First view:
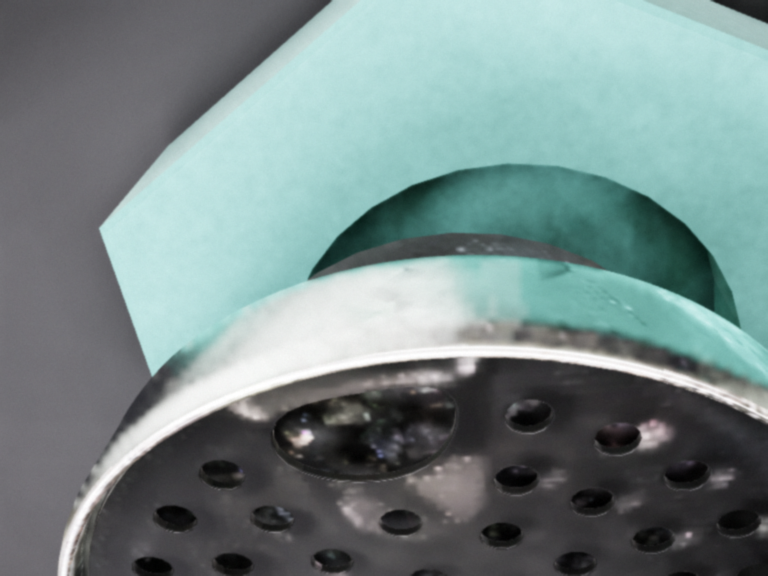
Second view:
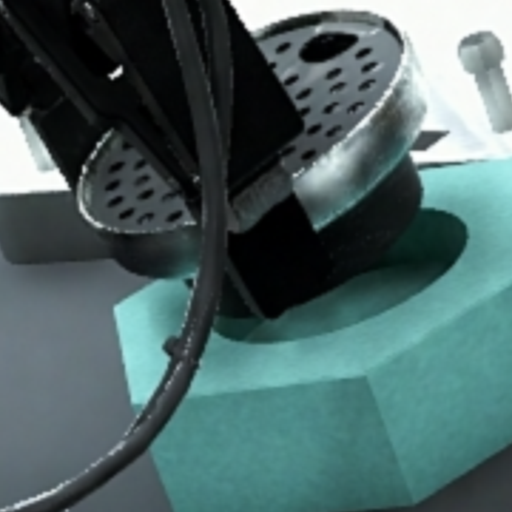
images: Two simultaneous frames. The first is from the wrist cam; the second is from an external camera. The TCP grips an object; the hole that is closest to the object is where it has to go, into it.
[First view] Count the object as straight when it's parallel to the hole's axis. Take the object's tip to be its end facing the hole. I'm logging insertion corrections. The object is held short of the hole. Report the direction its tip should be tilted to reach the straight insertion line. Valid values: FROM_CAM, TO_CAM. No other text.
FROM_CAM
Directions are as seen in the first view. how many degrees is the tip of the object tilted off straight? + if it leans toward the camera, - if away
+9°
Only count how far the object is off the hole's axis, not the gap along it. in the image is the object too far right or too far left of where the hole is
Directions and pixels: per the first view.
too far left
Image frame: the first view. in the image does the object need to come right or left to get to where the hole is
right
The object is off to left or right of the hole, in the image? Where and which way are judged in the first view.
Left
